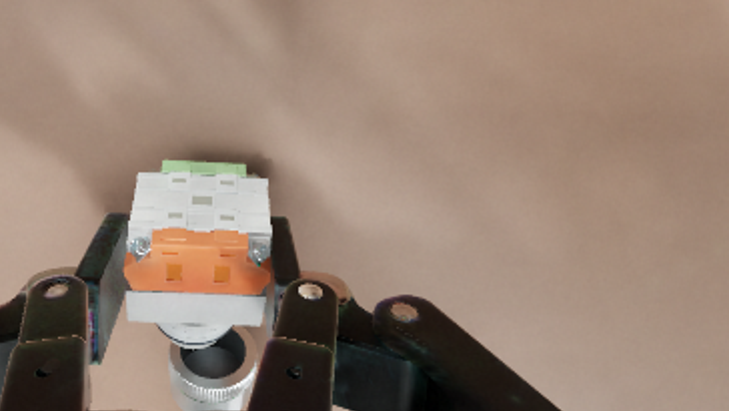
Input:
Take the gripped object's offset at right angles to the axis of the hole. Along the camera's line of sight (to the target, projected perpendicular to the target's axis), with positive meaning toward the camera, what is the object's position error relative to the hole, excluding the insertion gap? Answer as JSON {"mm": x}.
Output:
{"mm": -2}
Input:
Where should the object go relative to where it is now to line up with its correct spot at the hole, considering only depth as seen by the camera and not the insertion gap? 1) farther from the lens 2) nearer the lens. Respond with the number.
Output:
2
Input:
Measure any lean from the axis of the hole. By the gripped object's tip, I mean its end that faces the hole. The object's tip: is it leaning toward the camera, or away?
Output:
away
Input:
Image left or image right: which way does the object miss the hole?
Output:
Image left
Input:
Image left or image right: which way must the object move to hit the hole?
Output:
Image right
